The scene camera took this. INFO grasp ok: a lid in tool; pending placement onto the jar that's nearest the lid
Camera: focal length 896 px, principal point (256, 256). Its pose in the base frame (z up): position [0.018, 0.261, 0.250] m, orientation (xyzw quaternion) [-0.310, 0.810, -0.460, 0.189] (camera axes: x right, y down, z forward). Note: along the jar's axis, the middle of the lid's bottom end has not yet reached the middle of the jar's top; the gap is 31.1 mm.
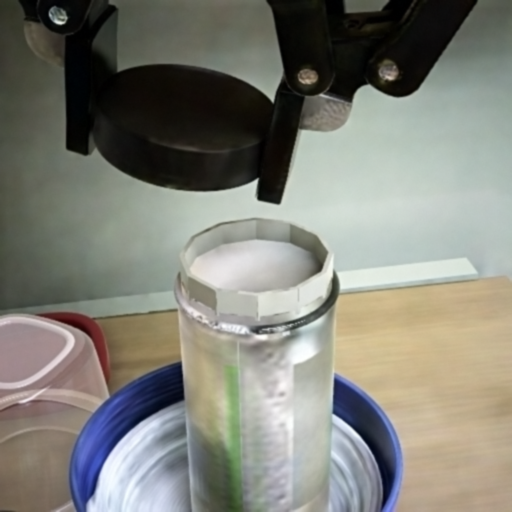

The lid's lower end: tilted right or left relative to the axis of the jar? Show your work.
Lower end at (183, 142)
10 mm back along its center line: (188, 110)
If it were straight, that would be at (181, 108)
The difference has a component of 6.5 px right
At about 3.68 px/mm, that's 6.5 / 3.68 = 1.8 mm
Its tail end leans asin(1.8 / 10) = 10° that way, so its lower end points left
So: left
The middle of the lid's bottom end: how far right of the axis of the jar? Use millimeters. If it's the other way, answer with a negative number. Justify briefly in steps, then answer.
Lower end at (183, 142), jar at (256, 253)
Gap along the axis ≈ 31.1 mm
Pushed straight on, it lands at (190, 240)
Its miss has a component of 65.7 px left
Scale that way ≈ 3.43 px/mm
Offset = 65.7 / 3.43 = 19.2 mm
So: -19.2
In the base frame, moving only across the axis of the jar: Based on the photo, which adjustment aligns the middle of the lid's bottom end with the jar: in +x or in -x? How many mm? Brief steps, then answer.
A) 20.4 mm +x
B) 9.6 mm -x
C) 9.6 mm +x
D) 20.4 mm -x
Move right ≈ 19.1 mm, along [-0.70, -0.71, 0.00]
Move away from the camera ≈ -9.9 mm, along [0.71, -0.70, 0.00]
x: 19.1 × -0.7 + -9.9 × 0.71 = -20.4 mm
So: D
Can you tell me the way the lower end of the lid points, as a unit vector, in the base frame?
[0.20, 0.05, -0.98]
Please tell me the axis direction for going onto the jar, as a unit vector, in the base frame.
[0.00, 0.00, -1.00]
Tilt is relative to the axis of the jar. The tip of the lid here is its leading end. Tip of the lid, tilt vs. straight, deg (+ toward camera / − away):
-6°
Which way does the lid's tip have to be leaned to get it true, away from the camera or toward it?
Toward
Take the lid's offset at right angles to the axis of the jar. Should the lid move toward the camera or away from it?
toward
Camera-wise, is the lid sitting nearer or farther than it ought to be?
farther
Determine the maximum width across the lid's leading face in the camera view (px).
181 px
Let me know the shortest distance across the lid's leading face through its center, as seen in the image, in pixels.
89 px
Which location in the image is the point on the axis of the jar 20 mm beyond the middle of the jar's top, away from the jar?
(255, 191)
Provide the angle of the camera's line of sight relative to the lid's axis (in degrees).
61 degrees
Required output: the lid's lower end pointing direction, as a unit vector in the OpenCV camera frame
[-0.16, 0.80, 0.58]
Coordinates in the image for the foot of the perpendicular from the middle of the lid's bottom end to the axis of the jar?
(254, 154)
